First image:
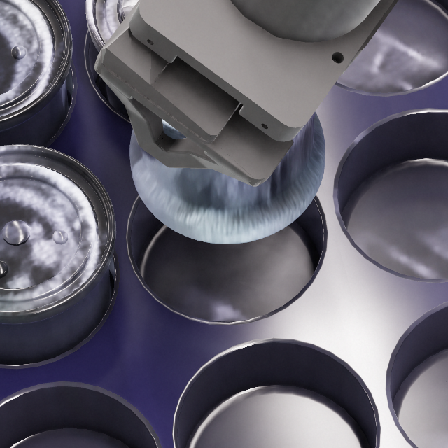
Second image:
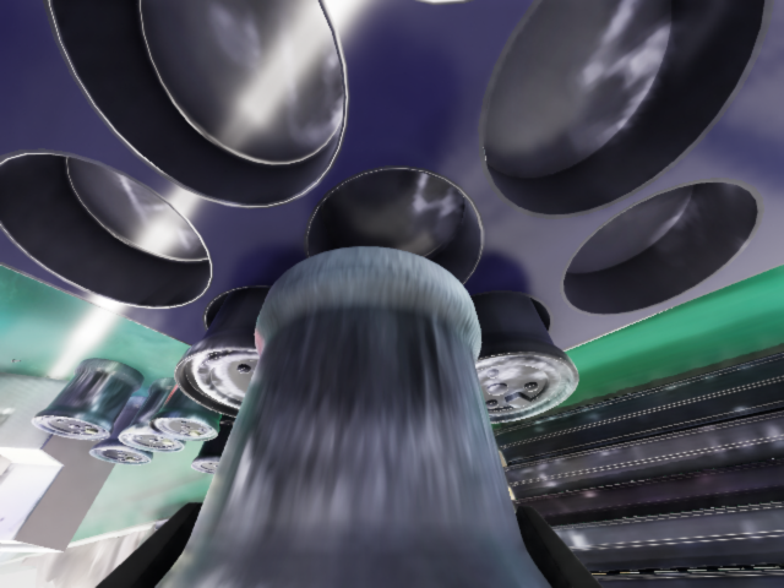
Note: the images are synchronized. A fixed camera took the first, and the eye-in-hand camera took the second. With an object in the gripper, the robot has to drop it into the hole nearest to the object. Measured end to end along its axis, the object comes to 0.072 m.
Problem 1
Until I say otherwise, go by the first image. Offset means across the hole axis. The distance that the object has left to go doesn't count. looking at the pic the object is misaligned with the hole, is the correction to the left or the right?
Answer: to the left
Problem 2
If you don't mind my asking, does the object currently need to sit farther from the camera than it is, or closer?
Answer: closer
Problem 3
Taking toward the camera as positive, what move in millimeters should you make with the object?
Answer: 9.1 mm
